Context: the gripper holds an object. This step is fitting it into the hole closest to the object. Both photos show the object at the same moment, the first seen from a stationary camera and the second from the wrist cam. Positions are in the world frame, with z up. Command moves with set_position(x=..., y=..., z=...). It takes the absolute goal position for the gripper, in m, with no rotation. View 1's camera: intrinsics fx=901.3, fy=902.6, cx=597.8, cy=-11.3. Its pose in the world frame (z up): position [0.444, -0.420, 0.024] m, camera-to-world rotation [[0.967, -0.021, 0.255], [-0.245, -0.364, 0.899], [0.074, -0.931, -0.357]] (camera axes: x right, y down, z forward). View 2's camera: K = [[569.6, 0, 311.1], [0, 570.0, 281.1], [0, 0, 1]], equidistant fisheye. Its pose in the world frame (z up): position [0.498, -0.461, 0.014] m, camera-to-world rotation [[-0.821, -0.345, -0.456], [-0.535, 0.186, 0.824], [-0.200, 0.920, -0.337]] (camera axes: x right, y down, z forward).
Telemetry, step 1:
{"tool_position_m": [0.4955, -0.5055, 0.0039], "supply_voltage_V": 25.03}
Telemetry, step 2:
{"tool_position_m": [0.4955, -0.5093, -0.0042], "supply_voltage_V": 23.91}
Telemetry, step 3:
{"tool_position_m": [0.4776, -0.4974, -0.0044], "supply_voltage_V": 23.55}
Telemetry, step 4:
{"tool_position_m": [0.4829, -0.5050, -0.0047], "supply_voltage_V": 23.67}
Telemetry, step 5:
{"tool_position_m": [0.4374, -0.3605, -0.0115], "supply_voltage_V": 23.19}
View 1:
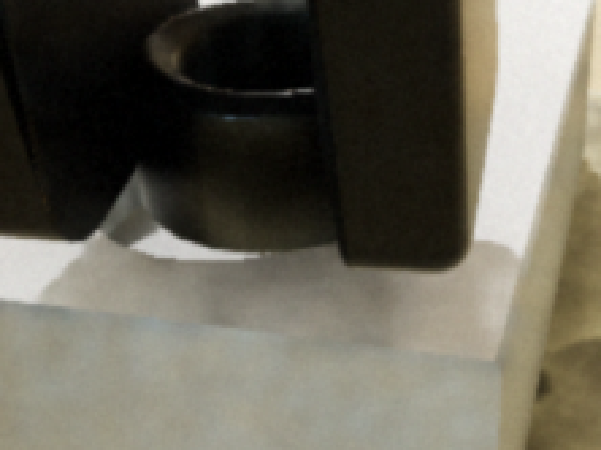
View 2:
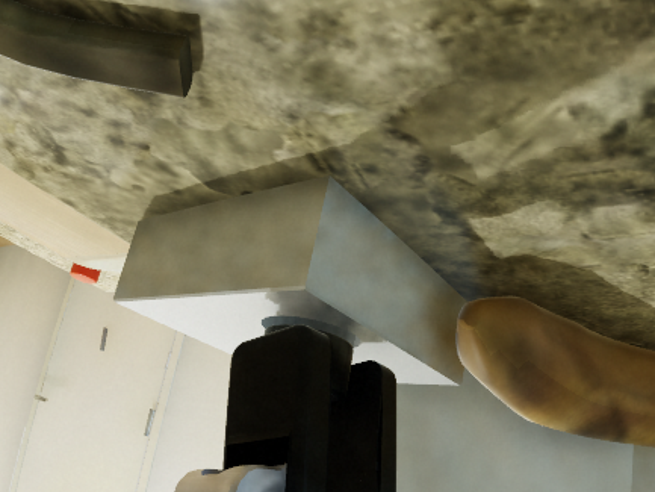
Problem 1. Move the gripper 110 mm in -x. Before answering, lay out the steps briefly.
Now at [0.4374, -0.3605, -0.0115]
Move by [-0.1100, 0.0000, 0.0000]
x: 0.4374 - 0.1100 = 0.3274
y: -0.3605 + 0.0000 = -0.3605
z: -0.0115 + 0.0000 = -0.0115
So: set_position(x=0.3274, y=-0.3605, z=-0.0115)
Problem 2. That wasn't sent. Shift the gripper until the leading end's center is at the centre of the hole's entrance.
set_position(x=0.4336, y=-0.3539, z=-0.0148)
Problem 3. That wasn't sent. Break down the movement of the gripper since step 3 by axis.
[-0.0402, 0.1369, -0.0071]
